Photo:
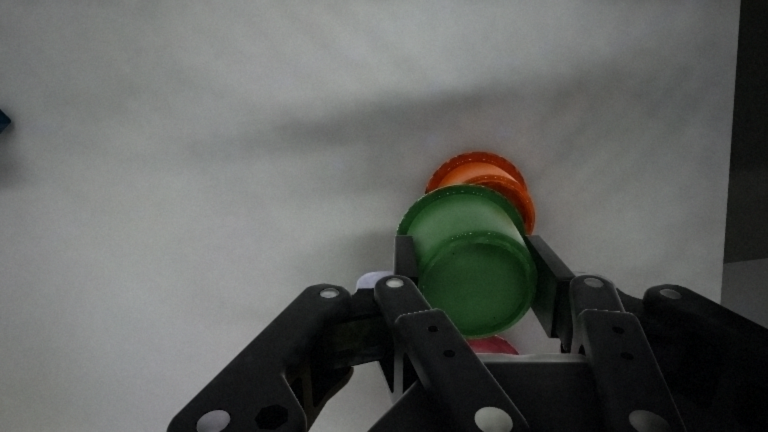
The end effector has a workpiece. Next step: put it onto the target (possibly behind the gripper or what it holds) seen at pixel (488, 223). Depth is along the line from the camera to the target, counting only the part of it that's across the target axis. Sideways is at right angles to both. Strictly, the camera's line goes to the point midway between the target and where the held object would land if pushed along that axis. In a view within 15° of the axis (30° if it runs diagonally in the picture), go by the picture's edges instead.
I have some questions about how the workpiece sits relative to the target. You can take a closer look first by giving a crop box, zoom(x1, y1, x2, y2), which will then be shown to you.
zoom(320, 80, 600, 360)
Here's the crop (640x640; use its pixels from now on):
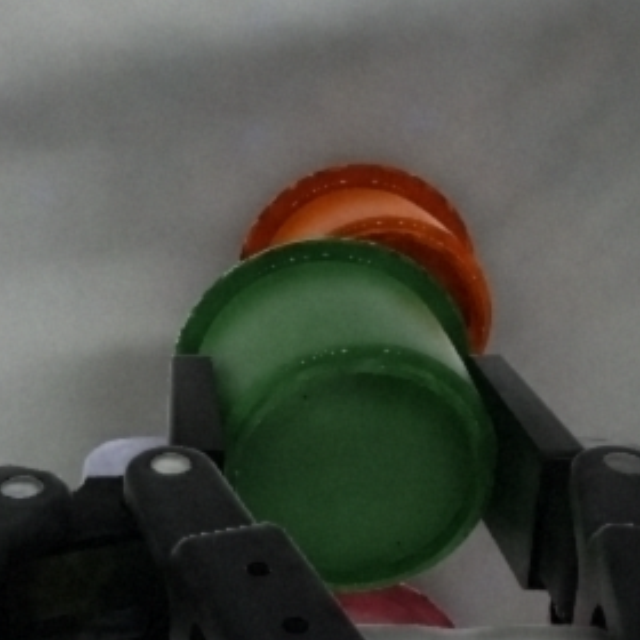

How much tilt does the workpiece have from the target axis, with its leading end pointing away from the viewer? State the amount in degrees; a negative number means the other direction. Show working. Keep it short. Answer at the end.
If it were straight, the workpiece would be seen about 22° from end-on
It's seen about 27° from end-on
Its back end leans 27 - 22 = 5° away from the viewer, so its leading end points toward the viewer
Final answer: -5

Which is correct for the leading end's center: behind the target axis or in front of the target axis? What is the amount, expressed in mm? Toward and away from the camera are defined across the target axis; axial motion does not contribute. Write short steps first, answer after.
Leading end at (319, 377), target at (384, 327)
Gap along the axis ≈ 4.6 mm
Pushed straight on, it lands at (316, 368)
Its miss has a component of 7.2 px away from the viewer
Scale that way ≈ 5.01 px/mm
Offset = 7.2 / 5.01 = 1.4 mm
Final answer: 1.4 mm behind

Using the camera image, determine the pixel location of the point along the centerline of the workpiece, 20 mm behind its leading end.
(337, 429)
